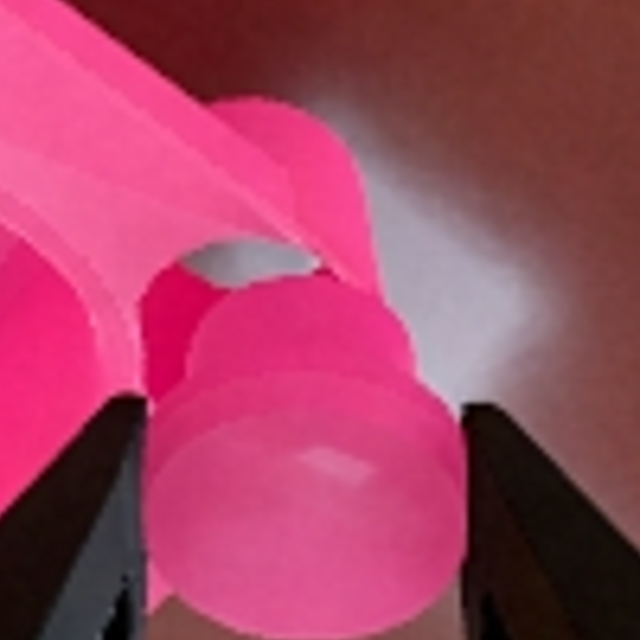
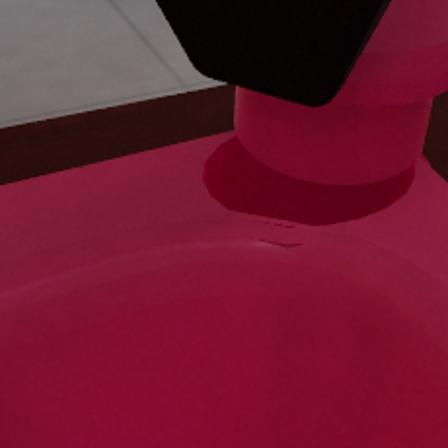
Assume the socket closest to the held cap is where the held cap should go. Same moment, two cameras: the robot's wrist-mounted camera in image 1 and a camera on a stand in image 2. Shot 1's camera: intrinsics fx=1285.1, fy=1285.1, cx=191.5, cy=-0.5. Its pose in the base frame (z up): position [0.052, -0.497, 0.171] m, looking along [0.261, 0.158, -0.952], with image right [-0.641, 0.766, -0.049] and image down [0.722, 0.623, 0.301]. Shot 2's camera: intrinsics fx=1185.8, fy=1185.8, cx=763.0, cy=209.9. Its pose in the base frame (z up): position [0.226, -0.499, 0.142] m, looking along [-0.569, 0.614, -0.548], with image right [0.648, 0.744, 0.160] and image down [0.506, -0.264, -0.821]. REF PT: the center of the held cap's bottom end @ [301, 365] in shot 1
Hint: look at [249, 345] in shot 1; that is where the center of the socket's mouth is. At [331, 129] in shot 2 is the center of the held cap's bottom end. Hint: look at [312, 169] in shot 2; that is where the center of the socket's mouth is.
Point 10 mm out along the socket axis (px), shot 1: [248, 406]
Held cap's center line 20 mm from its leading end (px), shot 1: [303, 532]
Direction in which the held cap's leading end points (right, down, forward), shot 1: [0.07, -0.44, 0.89]
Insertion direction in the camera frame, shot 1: [0.05, -0.30, 0.95]
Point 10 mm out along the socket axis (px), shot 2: [308, 97]
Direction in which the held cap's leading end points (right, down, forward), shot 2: [-0.31, 0.77, 0.56]
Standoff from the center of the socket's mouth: 2.9 mm
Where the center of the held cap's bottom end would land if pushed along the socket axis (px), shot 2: [332, 149]
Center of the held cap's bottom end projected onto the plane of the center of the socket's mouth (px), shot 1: [300, 348]
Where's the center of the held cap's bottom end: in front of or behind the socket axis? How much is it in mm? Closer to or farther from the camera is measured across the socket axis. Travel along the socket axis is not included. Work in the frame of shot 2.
Behind, 4.4 mm
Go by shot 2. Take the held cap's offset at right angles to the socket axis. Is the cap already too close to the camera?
No
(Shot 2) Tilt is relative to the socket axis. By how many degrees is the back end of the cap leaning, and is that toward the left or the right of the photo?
7°, toward the right.
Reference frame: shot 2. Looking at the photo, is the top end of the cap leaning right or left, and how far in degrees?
Right, 7°
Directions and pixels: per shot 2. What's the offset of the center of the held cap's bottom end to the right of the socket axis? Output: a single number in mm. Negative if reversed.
+2.5
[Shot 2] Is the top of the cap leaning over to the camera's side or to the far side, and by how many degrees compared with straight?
To the camera's side, 5 degrees.
